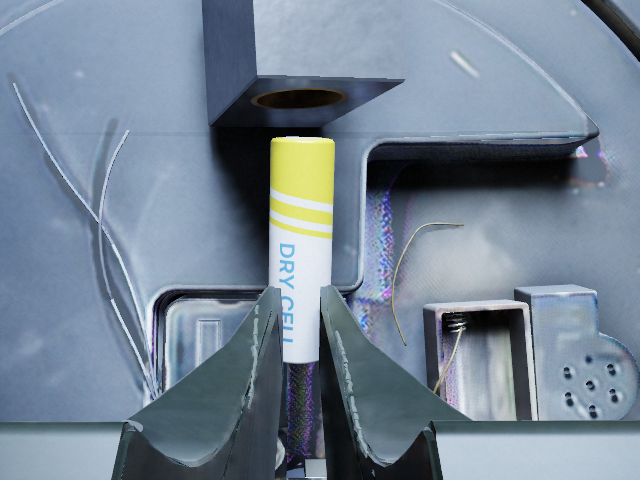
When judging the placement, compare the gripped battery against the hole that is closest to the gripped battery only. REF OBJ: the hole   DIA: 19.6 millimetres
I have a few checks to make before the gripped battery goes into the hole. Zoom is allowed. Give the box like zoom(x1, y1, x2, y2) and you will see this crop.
zoom(180, 10, 550, 380)
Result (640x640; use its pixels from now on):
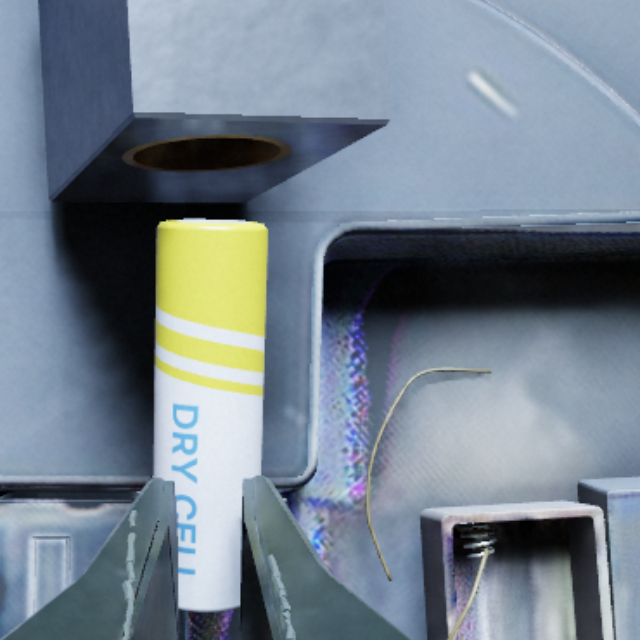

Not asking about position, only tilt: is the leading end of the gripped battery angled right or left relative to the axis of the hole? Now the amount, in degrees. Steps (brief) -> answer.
Leading end at [212, 220]
50 mm back along its center line: [204, 601]
If it were straight, that would be at [234, 618]
The difference has a component of 29.5 px left
At about 7.77 px/mm, that's 29.5 / 7.77 = 3.8 mm
Its rear end leans asin(3.8 / 50) = 4° that way, so its leading end points right
Answer: 4 degrees right

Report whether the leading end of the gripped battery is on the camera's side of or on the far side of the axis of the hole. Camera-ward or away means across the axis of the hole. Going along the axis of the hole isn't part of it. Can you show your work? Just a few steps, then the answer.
Leading end at [212, 220], hole at [207, 154]
Gap along the axis ≈ 10.1 mm
Pushed straight in, it lands at [208, 140]
Its miss has a component of 14.1 px towards the camera
Scale that way ≈ 1.69 px/mm
Offset = 14.1 / 1.69 = 8.3 mm
Answer: camera's side

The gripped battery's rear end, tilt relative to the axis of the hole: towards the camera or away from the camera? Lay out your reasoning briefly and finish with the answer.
If it were straight, the gripped battery would be seen about 81° from end-on
It's seen about 92° from end-on
Its rear end leans 92 - 81 = 11° away from the camera, so its leading end points towards the camera
Answer: away

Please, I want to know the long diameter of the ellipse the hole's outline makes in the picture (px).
148

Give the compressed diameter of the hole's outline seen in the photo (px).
32

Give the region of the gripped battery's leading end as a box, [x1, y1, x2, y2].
[156, 218, 267, 222]

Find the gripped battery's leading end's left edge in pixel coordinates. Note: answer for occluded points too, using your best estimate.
[156, 219]

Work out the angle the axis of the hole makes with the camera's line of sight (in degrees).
78

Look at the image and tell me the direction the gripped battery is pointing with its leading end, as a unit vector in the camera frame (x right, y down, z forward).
[0.03, -0.99, -0.17]

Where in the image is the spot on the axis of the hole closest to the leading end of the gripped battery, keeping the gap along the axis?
[211, 230]

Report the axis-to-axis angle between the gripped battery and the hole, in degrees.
12
